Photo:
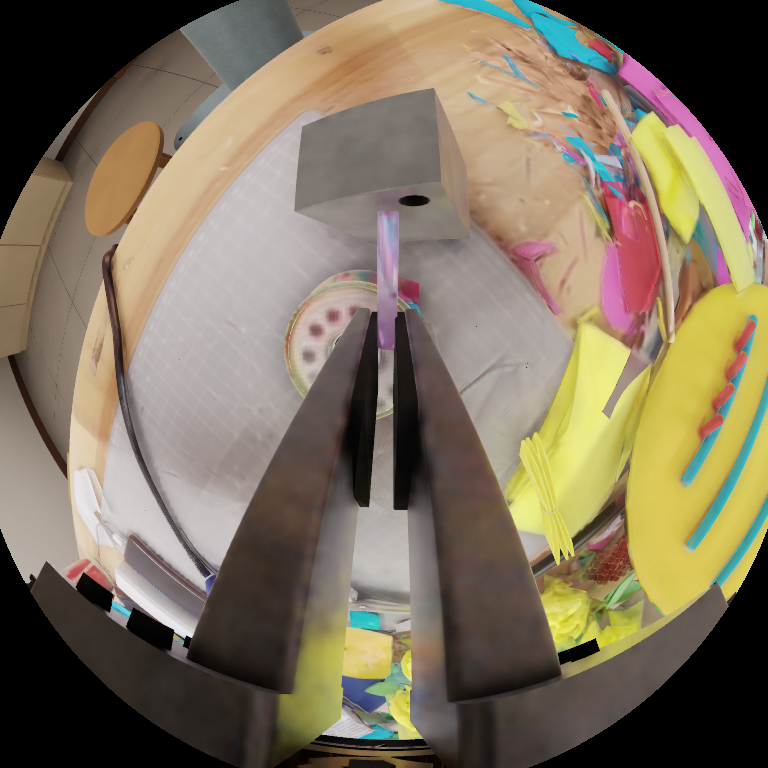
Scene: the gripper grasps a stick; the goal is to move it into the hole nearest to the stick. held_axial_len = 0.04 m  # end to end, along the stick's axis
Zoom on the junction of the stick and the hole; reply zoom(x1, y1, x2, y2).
zoom(320, 170, 460, 310)
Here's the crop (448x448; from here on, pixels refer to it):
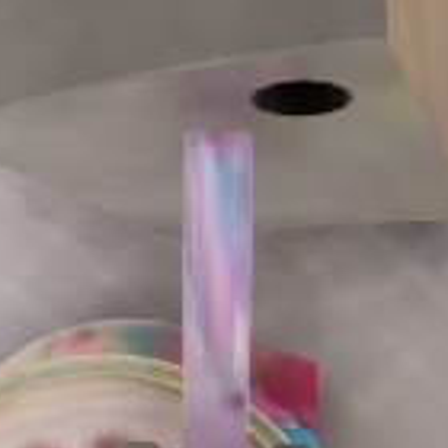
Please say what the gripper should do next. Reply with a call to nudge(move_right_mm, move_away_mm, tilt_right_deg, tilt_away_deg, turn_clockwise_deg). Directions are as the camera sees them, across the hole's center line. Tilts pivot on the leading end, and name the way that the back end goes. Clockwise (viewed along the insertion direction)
nudge(7.1, -1.9, 1, -14, 0)
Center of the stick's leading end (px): [218, 132]
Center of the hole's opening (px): [301, 99]
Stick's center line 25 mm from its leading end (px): [216, 406]
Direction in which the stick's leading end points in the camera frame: [0.01, -0.88, -0.47]
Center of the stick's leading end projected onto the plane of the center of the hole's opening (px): [218, 106]
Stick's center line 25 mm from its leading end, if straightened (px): [218, 410]
